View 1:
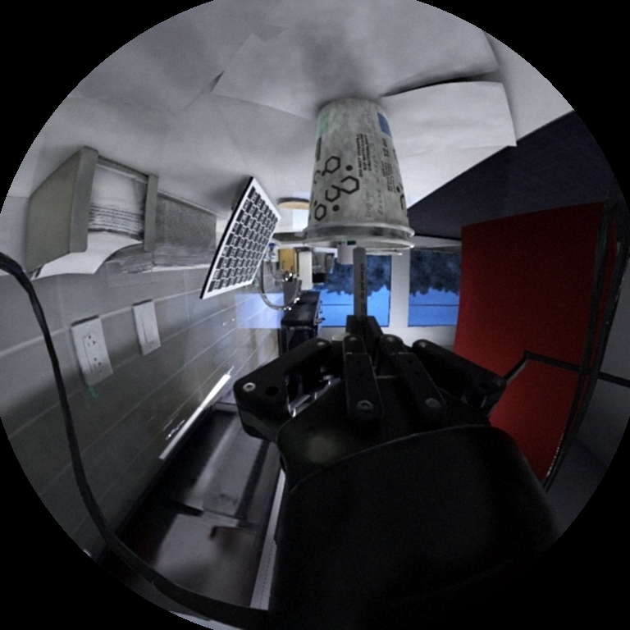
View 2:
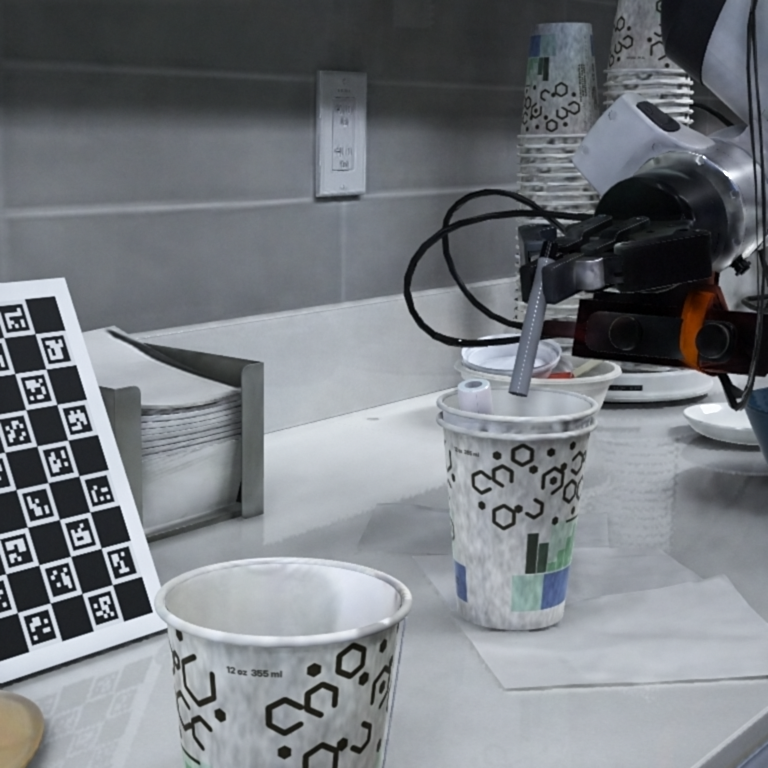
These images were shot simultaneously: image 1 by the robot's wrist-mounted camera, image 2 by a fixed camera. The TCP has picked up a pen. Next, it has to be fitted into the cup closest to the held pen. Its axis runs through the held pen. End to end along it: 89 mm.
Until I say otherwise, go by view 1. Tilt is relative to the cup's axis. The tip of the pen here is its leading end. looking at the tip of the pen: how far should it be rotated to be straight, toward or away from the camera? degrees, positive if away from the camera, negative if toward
-23°
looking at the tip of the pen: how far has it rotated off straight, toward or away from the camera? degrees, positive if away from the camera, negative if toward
+23°
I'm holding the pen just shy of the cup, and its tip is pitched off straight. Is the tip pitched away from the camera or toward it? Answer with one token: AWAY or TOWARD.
AWAY
